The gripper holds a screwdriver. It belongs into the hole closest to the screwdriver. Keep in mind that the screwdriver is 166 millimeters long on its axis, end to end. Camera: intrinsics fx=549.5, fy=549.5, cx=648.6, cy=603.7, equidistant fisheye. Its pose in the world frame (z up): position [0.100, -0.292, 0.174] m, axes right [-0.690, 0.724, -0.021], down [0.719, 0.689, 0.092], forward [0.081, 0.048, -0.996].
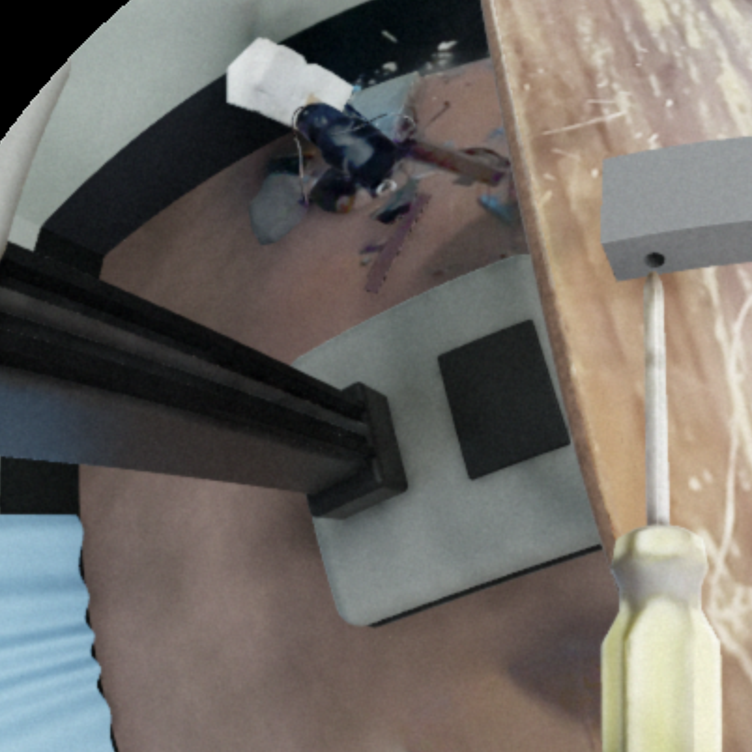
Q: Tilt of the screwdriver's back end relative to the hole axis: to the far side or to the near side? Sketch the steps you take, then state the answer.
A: If it were straight, the screwdriver would be seen about 44° from end-on
It's seen about 48° from end-on
Its back end leans 48 - 44 = 4° to the far side, so its leading end points to the near side
Final answer: far side
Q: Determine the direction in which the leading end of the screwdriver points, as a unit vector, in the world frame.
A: [-0.70, -0.68, -0.21]
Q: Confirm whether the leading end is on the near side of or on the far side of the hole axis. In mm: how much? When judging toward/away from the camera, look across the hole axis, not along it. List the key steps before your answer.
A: Leading end at [652, 272], hole at [654, 260]
Gap along the axis ≈ 6.6 mm
Pushed straight in, it lands at [651, 255]
Its miss has a component of 4.4 px to the near side
Scale that way ≈ 2.63 px/mm
Offset = 4.4 / 2.63 = 1.7 mm
Final answer: near side, 1.7 mm
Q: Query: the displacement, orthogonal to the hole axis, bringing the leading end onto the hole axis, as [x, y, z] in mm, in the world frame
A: [-0.1, 0.8, -1.6]
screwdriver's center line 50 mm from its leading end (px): [655, 445]
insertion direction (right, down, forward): [-0.04, -0.98, 0.19]
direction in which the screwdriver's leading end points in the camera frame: [-0.01, -0.99, 0.12]
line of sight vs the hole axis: 43°
